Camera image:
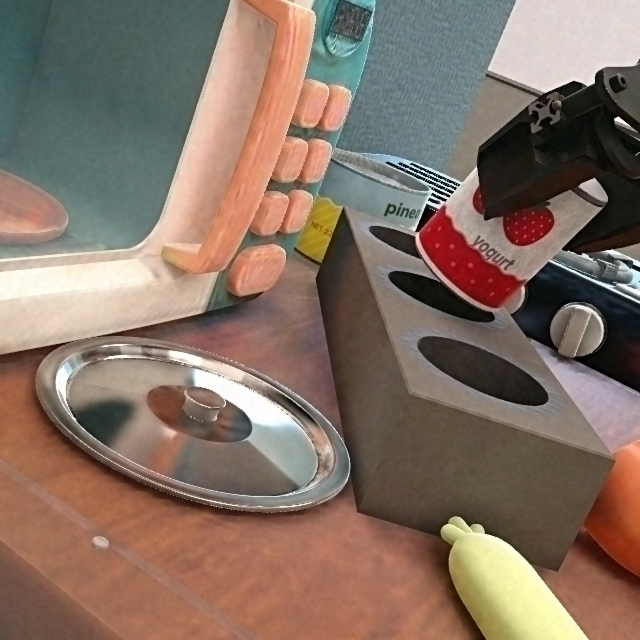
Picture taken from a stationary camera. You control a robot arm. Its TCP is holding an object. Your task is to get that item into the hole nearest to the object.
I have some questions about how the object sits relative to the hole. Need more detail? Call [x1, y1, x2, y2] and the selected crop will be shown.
[340, 180, 580, 420]
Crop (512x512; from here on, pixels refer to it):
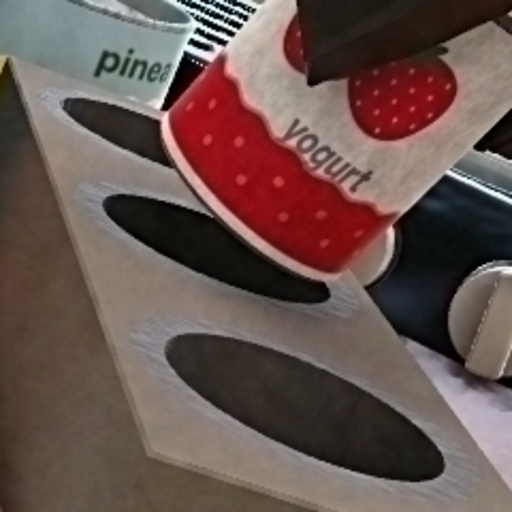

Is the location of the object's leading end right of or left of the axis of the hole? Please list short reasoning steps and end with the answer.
Leading end at [249, 198], hole at [216, 247]
Gap along the axis ≈ 11.0 mm
Pushed straight in, it lands at [226, 250]
Its miss has a component of 10.6 px right
Scale that way ≈ 5.37 px/mm
Offset = 10.6 / 5.37 = 2.0 mm
=> right

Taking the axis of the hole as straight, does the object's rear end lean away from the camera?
no

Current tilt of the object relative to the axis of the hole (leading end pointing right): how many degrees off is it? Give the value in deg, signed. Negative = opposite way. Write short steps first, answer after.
Leading end at [249, 198]
30 mm back along its center line: [359, 82]
If it were straight, that would be at [314, 49]
The difference has a component of 54.3 px right
At about 5.59 px/mm, that's 54.3 / 5.59 = 9.7 mm
Its rear end leans asin(9.7 / 30) = 19° that way, so its leading end points left
=> -19

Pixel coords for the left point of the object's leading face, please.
[159, 120]

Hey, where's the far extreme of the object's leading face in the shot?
[267, 166]

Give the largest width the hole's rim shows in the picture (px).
246 px

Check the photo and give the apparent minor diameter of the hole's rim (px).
57 px

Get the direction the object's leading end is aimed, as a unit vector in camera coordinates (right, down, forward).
[-0.59, 0.67, 0.44]

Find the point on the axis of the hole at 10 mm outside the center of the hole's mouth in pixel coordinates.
[237, 199]
